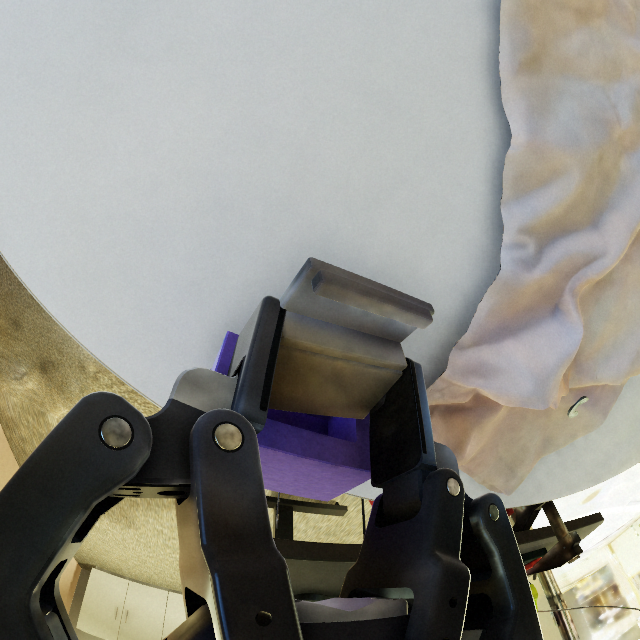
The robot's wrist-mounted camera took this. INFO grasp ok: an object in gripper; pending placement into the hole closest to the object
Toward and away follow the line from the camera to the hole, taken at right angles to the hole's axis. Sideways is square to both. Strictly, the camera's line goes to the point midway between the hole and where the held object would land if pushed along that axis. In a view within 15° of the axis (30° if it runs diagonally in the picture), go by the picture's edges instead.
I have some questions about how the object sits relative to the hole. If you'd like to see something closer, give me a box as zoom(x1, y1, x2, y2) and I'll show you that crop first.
zoom(100, 220, 360, 480)
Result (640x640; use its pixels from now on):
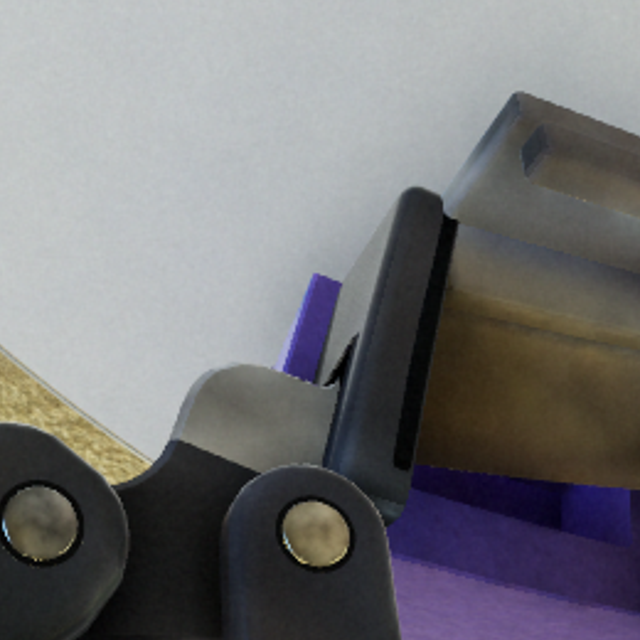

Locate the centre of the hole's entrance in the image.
[495, 448]

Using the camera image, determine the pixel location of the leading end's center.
[506, 413]

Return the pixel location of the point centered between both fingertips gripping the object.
[575, 310]

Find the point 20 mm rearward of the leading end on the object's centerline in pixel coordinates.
[589, 336]

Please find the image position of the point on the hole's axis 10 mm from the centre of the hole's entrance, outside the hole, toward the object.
[528, 411]

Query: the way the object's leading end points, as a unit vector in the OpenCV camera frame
[-0.51, 0.59, 0.63]

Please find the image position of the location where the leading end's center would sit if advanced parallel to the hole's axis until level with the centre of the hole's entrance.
[485, 437]

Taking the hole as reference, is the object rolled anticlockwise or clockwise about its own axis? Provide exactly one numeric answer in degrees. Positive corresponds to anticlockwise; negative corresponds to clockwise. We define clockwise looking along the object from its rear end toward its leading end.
12

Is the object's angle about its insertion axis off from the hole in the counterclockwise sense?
Yes.

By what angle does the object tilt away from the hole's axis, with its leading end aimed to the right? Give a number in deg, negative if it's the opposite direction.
-5

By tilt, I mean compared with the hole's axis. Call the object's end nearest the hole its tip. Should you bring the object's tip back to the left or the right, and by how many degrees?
The right, 5°

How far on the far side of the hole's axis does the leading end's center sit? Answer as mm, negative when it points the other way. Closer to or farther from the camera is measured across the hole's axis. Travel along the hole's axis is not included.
0

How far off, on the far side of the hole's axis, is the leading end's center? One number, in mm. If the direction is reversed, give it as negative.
0

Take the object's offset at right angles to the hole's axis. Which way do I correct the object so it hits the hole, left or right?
right

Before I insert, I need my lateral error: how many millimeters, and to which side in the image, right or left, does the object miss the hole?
2 mm, left

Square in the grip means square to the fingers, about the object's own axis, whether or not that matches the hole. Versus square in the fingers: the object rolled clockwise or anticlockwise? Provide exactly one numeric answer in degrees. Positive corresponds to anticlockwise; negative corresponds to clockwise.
12

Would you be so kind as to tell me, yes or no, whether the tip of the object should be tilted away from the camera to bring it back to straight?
No

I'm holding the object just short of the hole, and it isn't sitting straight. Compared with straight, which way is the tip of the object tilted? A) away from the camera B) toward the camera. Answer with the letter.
A
